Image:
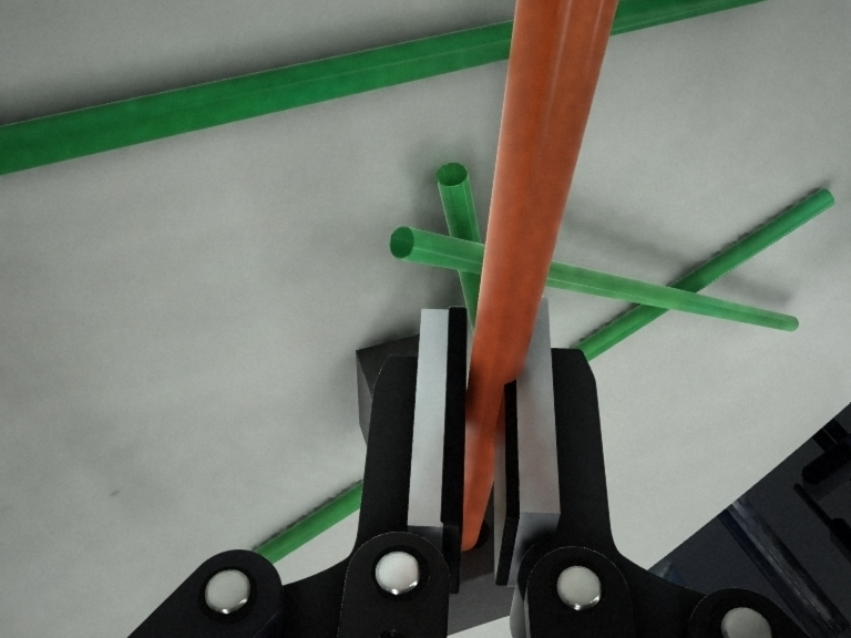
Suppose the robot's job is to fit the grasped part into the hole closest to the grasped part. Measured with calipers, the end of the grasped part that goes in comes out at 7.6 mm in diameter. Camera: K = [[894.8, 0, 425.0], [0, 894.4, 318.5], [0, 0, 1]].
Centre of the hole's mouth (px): (472, 531)
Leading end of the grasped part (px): (462, 534)
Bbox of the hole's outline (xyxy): [455, 515, 489, 548]
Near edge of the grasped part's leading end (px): (459, 550)
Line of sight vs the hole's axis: 22°
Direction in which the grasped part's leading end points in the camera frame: [-0.01, 0.46, 0.89]
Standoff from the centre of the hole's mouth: 0.8 mm
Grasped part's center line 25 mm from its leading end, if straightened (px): (470, 491)
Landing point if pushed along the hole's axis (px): (462, 536)
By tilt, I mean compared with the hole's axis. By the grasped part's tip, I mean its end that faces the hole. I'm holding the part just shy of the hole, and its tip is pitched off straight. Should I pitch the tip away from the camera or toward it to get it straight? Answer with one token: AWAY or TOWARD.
TOWARD
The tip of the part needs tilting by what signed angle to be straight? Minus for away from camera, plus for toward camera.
+8°
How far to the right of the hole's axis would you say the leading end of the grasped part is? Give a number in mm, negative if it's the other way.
-2.2
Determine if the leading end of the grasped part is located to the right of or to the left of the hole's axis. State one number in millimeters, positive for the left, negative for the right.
2.2
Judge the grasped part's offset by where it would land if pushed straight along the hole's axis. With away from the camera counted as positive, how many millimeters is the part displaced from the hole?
-1.6 mm
